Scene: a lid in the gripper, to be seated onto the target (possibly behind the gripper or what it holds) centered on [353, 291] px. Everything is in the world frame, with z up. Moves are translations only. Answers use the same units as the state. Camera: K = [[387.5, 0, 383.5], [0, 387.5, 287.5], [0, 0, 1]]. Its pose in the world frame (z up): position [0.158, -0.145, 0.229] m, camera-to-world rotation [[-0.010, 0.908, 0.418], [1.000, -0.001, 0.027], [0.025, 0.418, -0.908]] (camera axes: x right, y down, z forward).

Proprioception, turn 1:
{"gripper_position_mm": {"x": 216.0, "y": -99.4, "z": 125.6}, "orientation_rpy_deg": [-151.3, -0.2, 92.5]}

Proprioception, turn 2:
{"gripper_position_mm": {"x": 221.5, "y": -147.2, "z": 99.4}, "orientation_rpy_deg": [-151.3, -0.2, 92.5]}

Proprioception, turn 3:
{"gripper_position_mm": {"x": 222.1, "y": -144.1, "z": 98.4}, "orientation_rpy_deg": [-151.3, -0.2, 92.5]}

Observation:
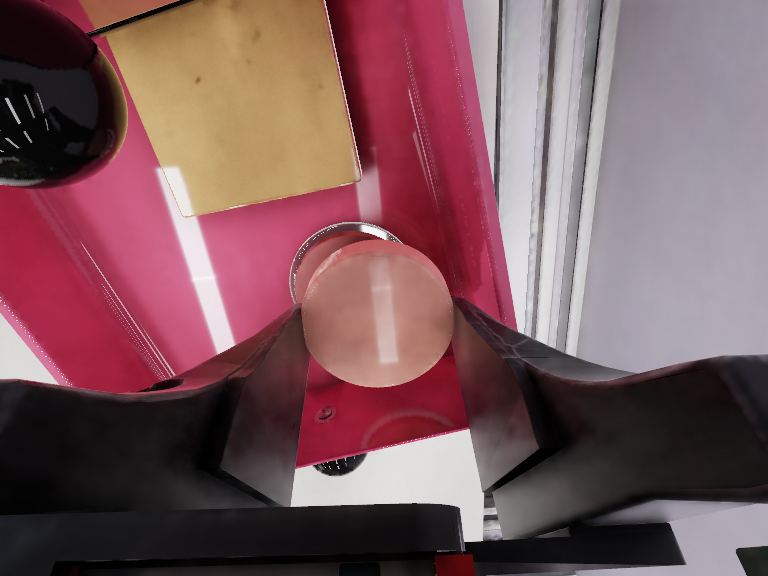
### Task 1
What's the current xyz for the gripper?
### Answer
{"x": 222.1, "y": -144.1, "z": 98.4}
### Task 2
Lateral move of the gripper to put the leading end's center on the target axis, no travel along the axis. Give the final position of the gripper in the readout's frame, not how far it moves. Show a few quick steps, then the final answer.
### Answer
Now at {"x": 222.1, "y": -144.1, "z": 98.4}
Move by {"x": -1.9, "y": -9.8, "z": 0.0}
x: 222.1 - 1.9 = 220.2
y: -144.1 - 9.8 = -153.9
z: 98.4 + 0.0 = 98.4
Final answer: {"x": 220.2, "y": -153.9, "z": 98.4}
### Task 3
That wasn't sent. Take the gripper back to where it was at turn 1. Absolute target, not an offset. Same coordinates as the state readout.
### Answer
{"x": 216.0, "y": -99.4, "z": 125.6}
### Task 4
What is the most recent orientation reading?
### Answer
[-151.3, -0.2, 92.5]
